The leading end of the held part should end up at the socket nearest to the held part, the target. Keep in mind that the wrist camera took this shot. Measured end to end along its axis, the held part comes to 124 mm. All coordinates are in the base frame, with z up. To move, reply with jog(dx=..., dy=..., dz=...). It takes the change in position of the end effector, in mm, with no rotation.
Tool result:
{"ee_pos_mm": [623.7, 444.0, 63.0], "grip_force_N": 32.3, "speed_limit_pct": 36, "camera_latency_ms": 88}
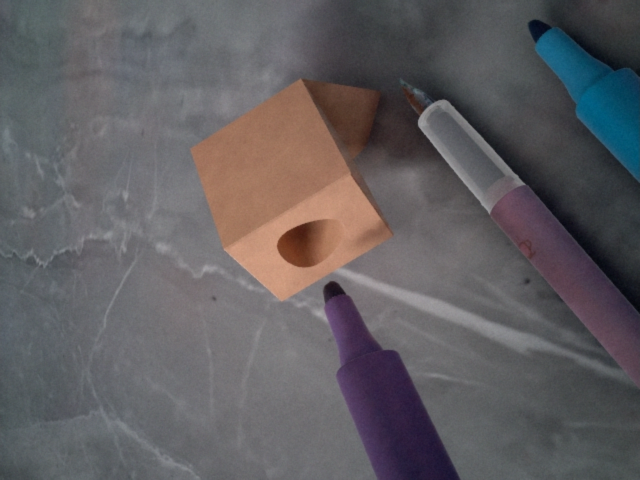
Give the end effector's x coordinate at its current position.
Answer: 623.7
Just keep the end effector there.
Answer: jog(dx=0.0, dy=0.0, dz=0.0)
